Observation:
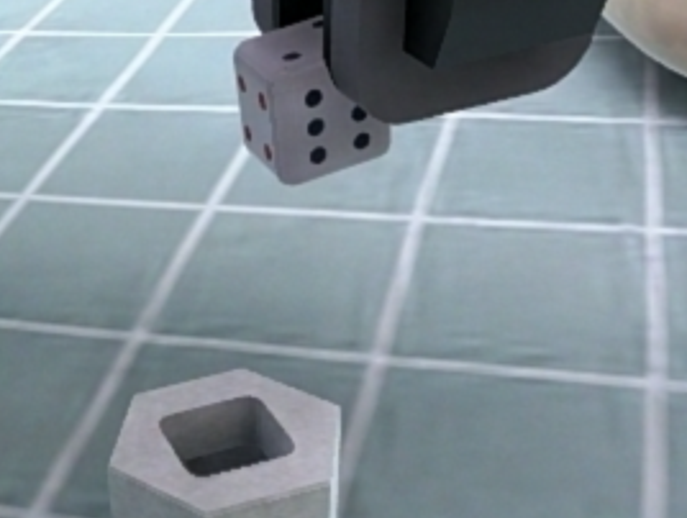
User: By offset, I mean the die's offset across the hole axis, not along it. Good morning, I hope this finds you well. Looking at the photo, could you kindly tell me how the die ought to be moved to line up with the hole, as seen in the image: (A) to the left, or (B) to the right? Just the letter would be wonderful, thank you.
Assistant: A
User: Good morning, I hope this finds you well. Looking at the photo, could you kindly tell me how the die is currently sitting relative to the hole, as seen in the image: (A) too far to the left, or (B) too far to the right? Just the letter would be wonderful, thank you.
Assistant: B
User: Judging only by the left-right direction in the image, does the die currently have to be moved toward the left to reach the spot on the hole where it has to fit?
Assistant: Yes
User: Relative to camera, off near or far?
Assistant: Far
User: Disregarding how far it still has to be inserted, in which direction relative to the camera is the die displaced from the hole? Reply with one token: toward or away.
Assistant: away
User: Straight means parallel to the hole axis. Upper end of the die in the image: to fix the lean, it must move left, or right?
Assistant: right
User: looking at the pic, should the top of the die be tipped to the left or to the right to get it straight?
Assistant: right
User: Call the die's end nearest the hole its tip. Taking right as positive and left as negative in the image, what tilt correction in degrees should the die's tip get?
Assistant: -6°
